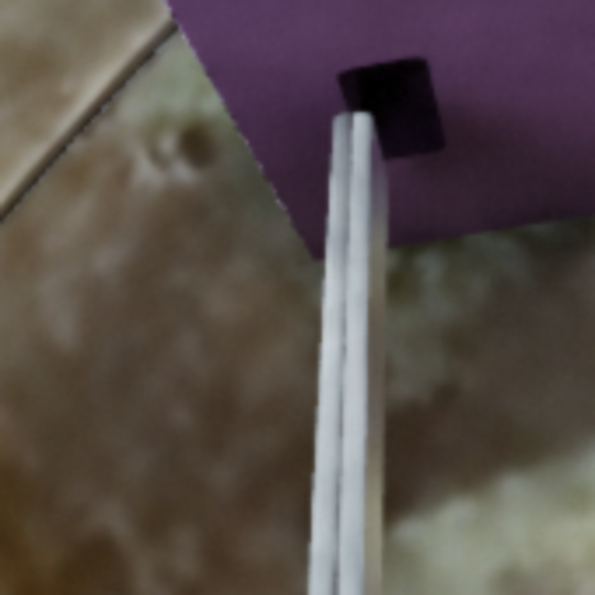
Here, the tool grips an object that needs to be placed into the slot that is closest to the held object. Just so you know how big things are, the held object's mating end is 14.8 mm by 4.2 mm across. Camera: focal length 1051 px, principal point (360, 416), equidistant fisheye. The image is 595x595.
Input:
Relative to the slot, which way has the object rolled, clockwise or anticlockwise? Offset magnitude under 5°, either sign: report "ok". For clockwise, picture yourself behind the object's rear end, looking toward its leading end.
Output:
ok
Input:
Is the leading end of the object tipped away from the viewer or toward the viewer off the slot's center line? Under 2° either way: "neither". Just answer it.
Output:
neither
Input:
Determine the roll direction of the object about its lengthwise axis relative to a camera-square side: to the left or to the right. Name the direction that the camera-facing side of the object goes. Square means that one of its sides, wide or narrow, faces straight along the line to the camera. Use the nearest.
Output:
Left
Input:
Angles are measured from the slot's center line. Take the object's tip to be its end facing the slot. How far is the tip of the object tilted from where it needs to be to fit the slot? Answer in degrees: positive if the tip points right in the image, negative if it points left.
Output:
+8.0°
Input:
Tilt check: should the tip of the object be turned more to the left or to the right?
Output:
left
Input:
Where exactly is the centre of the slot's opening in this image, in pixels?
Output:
(395, 113)
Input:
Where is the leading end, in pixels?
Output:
(362, 145)
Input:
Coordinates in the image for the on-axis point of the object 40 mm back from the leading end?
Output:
(349, 514)
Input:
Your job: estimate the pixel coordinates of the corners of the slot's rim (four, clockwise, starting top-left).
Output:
(334, 72), (425, 54), (447, 149), (368, 163)
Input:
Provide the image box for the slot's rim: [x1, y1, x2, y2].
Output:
[334, 54, 447, 163]
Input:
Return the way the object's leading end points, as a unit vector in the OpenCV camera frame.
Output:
[0.03, -0.96, 0.26]
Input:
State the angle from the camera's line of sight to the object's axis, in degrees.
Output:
59.9°
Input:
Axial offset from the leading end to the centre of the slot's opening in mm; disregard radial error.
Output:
3.7 mm
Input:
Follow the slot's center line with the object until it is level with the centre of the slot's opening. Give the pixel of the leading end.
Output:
(358, 117)
